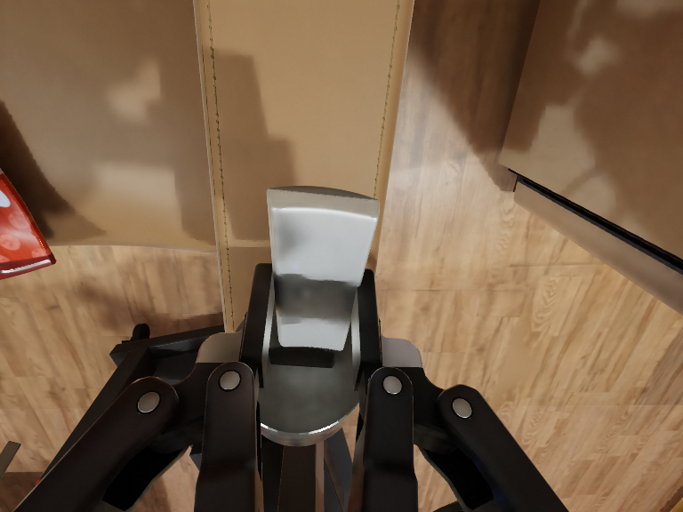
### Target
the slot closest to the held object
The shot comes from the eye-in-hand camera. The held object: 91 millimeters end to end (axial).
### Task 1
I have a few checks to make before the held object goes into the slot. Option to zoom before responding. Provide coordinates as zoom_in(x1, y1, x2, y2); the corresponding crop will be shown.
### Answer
zoom_in(140, 180, 400, 440)
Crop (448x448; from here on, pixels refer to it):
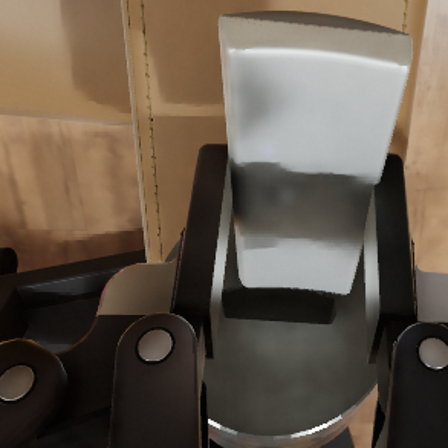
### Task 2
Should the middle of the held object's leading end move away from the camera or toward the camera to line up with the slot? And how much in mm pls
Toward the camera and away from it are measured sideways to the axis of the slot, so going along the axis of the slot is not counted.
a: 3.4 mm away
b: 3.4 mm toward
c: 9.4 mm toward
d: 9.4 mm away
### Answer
b
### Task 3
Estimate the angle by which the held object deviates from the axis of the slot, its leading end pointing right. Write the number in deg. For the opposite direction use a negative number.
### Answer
0
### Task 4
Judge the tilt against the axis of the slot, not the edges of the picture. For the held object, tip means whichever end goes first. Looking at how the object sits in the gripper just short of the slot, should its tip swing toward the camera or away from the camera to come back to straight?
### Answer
Its tip should swing 4° away from the camera.
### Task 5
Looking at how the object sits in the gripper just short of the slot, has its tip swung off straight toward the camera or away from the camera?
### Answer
Its tip has swung 4° toward the camera.
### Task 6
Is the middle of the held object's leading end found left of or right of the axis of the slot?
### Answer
Right
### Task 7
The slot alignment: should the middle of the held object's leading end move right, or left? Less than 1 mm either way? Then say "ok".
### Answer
Left
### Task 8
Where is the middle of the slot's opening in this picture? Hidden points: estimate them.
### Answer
(277, 301)
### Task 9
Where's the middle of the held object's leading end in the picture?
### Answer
(295, 278)
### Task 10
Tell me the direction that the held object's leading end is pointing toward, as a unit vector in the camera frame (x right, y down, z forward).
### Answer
[-0.10, 0.62, 0.78]
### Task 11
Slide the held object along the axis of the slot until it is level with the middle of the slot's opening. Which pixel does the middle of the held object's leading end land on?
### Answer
(295, 289)
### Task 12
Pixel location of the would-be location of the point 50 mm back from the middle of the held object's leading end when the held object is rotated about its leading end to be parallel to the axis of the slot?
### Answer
(302, 190)
